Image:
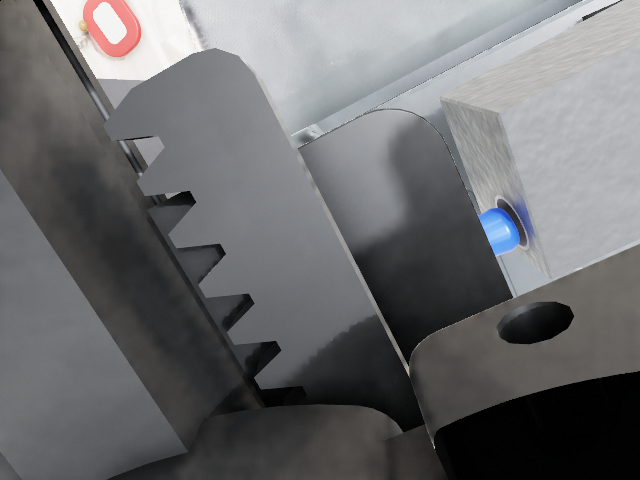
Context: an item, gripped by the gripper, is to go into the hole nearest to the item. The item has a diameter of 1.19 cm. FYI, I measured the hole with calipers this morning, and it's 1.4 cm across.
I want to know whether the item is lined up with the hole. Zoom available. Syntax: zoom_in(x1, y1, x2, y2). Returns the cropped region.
zoom_in(450, 160, 560, 270)
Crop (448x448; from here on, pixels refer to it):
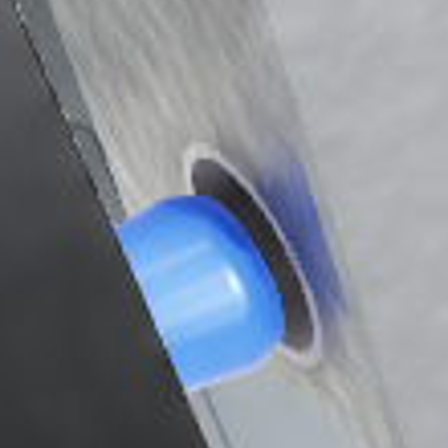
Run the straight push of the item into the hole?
Not yet. Move the item 3.2 mm farther from the camera. Then slide it straight in.
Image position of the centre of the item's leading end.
(244, 266)
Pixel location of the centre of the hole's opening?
(250, 254)
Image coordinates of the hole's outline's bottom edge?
(304, 353)
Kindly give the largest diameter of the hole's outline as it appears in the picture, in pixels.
222 px
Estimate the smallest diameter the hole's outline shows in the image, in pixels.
64 px
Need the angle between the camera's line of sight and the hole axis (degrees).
74 degrees
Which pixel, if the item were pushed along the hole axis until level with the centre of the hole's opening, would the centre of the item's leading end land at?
(267, 255)
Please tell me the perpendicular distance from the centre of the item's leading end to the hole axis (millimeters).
3.2 mm
